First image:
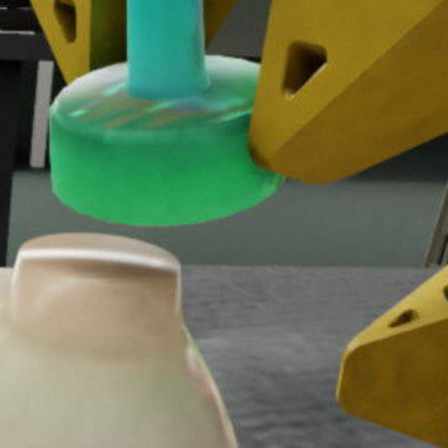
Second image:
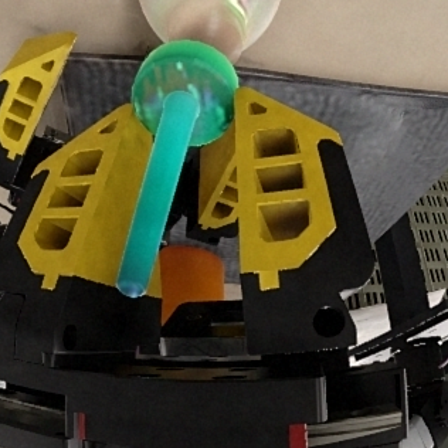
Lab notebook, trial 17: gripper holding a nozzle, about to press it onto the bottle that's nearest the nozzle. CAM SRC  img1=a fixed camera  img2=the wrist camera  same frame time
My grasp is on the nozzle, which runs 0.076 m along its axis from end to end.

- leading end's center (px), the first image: [165, 178]
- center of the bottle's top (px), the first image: [98, 257]
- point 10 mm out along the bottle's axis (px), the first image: [106, 190]
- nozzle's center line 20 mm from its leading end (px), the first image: [167, 30]
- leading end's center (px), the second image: [188, 85]
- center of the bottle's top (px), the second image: [206, 46]
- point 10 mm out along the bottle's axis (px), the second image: [204, 65]
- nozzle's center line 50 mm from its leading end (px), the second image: [153, 196]
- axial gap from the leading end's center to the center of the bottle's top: 12.8 mm
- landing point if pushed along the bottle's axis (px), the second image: [191, 60]
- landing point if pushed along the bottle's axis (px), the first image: [151, 265]
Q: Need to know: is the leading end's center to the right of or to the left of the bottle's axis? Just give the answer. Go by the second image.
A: left
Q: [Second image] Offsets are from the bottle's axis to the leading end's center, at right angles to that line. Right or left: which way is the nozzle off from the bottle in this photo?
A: It's off to the left.
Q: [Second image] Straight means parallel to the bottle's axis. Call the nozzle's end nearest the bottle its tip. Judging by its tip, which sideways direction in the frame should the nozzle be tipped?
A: Left
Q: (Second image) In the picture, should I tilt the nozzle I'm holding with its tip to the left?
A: Yes
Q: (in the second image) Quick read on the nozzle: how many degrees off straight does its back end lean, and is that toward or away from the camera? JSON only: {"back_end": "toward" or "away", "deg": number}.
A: {"back_end": "toward", "deg": 12}
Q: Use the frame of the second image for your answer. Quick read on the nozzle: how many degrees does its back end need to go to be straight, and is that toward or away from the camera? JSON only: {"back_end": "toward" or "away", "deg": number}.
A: {"back_end": "away", "deg": 12}
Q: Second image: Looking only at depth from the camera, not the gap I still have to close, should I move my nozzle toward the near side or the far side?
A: Toward the near side.
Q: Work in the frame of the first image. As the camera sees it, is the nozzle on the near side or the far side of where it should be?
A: the near side
